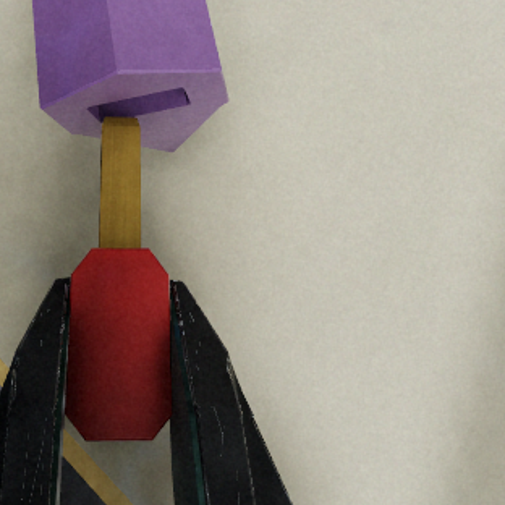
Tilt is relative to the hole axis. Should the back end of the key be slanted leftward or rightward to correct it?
It should be slanted rightward.

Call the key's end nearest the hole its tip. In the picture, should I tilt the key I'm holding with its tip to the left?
Yes

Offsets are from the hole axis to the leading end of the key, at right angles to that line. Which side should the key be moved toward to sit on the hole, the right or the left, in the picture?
right

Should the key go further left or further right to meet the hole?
right
